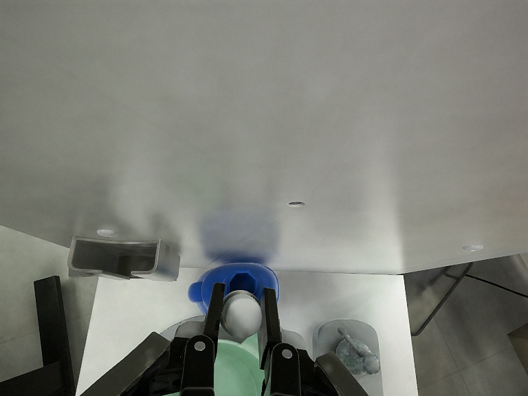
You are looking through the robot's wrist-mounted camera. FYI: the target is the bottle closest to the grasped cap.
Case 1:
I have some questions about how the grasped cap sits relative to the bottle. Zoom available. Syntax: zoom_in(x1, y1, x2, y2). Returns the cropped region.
zoom_in(170, 236, 330, 396)
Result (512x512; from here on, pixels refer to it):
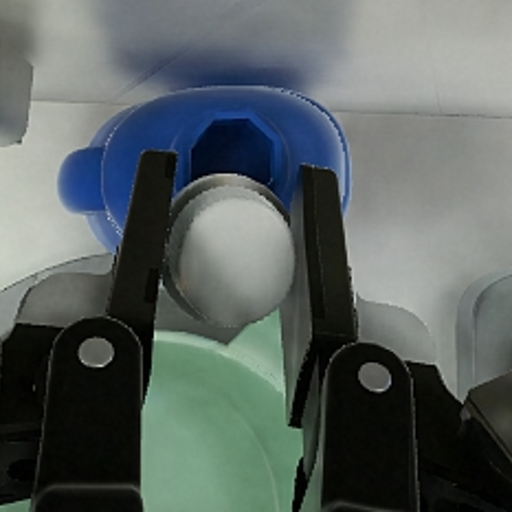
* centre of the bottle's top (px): (232, 162)
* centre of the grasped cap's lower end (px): (223, 245)
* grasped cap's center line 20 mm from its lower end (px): (233, 256)
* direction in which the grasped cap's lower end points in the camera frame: [-0.16, 0.27, 0.95]
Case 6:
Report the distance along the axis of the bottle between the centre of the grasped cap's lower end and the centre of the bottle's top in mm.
Unclear when looking along the axis: probably 0 to 18 mm. A look from the side would settle it.
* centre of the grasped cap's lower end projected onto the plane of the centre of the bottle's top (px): (223, 245)
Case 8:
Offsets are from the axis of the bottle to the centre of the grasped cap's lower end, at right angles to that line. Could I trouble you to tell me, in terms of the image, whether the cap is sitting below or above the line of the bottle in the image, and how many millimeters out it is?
Below, 14.8 mm
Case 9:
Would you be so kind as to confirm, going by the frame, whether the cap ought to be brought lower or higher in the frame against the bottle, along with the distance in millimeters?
Higher, 14.8 mm
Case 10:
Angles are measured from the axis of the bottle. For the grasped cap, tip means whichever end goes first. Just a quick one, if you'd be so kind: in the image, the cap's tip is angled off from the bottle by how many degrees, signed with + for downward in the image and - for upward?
-3°
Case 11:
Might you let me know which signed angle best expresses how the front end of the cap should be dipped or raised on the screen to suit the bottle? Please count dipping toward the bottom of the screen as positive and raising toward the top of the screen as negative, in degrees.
+3°
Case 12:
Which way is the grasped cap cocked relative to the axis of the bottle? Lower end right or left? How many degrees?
left, 4°
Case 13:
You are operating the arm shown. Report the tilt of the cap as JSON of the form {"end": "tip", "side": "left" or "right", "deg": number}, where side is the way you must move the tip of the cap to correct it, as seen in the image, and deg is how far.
{"end": "tip", "side": "right", "deg": 4}
